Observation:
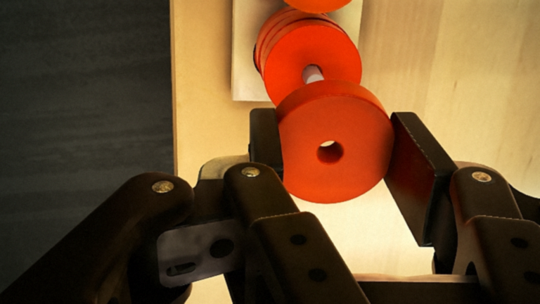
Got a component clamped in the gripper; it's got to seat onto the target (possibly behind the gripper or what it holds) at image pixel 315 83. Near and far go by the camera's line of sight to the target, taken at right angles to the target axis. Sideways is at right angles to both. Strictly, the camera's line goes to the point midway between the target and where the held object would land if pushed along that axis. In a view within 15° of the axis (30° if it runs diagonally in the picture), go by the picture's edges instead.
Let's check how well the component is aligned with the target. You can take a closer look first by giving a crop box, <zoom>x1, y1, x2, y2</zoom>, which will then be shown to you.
<zoom>190, 30, 390, 230</zoom>
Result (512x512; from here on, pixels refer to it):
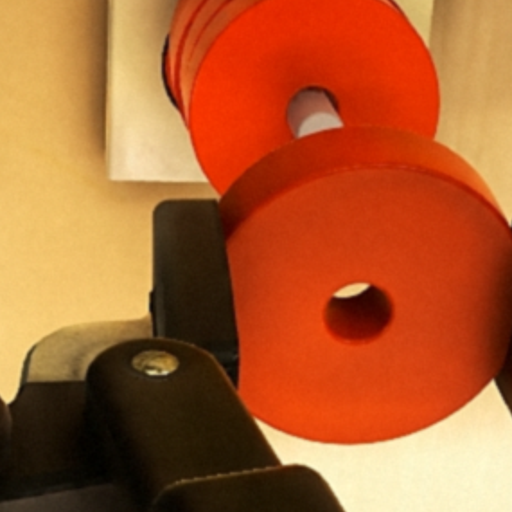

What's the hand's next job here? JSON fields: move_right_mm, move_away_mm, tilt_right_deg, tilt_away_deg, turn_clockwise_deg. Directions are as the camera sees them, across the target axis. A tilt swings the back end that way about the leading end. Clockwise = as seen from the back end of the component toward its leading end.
{"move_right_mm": 4.3, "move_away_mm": -3.8, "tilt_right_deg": 5, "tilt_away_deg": -5, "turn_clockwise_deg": 0}
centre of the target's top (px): (321, 135)
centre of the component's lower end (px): (351, 268)
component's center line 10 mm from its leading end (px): (364, 312)
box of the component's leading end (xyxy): [195, 124, 506, 396]
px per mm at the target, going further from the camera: 6.8
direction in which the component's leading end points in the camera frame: [-0.06, -0.52, 0.85]
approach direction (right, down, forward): [-0.09, -0.41, 0.91]
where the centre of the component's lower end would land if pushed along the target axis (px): (305, 173)
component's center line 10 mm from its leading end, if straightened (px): (367, 302)
